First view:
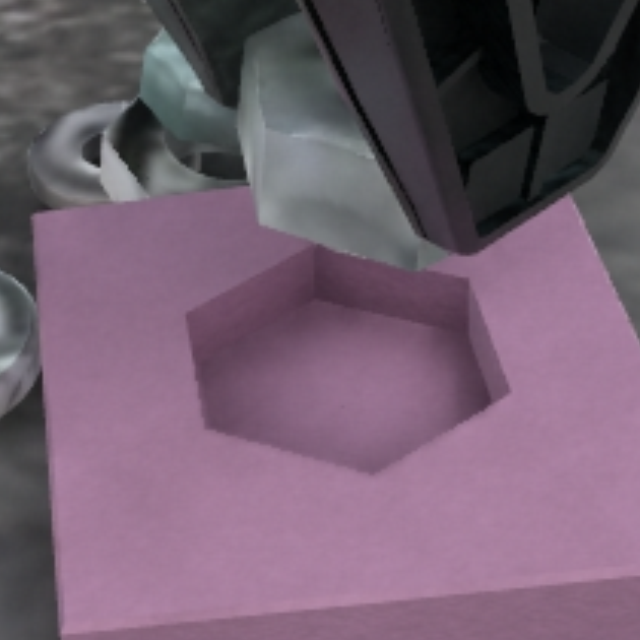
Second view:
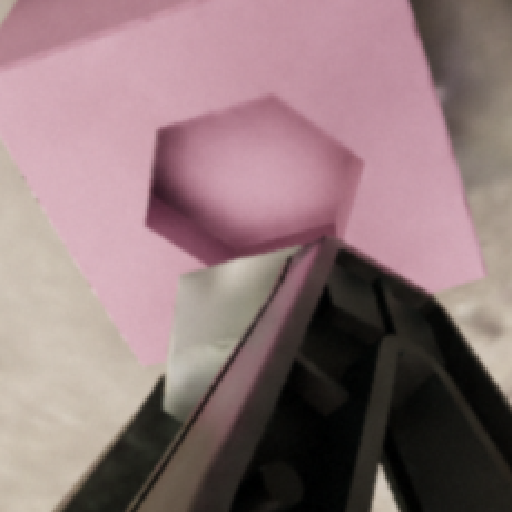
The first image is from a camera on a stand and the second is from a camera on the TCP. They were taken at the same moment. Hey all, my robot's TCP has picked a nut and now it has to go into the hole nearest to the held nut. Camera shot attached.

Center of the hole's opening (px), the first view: (340, 351)
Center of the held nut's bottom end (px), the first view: (380, 175)
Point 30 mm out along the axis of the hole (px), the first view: (326, 23)
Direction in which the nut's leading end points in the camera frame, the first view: [0.06, 0.78, 0.62]
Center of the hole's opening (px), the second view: (251, 195)
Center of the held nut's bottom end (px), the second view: (274, 317)
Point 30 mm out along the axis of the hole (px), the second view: (248, 416)
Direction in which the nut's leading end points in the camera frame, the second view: [-0.01, -0.54, 0.84]
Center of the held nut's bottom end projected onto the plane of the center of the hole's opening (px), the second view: (273, 217)
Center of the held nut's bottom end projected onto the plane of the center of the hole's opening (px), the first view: (384, 335)
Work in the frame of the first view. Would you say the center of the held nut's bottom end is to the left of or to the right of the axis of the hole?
Right
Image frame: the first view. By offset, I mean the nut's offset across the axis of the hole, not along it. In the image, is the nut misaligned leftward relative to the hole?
No
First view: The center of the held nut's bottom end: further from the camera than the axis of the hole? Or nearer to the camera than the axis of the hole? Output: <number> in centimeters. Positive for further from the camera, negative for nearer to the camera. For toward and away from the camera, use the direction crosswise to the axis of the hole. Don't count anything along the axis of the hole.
0.17
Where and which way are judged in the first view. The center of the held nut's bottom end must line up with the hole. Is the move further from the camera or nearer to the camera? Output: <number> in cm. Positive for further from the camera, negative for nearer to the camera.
-0.17
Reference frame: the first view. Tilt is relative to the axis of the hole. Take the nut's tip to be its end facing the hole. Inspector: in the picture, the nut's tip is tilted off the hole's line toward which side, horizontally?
Left
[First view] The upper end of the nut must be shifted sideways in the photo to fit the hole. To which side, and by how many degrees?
Left, 7°
